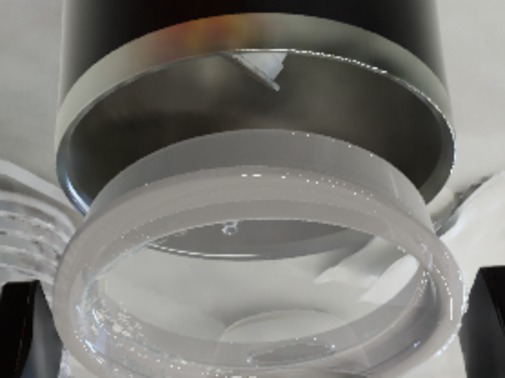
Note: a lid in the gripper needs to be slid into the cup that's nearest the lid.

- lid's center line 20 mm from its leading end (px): [263, 343]

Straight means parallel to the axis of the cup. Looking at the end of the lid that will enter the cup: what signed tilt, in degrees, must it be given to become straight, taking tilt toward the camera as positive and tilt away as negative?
12°

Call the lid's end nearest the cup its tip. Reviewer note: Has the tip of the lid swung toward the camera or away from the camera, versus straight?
The tip has swung 12° away from the camera.
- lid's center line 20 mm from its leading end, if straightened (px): [263, 351]
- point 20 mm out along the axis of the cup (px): [260, 274]

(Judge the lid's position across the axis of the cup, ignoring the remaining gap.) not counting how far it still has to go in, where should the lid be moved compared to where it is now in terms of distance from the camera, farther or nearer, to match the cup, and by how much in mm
nearer, 11.8 mm
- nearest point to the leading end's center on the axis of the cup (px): [258, 231]
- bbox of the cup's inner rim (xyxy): [63, 56, 444, 257]
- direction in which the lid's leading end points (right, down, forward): [-0.06, -0.79, 0.61]
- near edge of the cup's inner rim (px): [251, 54]
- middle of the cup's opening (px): [256, 179]
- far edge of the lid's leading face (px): [263, 344]
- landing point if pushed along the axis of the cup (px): [256, 207]
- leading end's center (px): [258, 257]
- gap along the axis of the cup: 11.3 mm
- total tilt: 12°
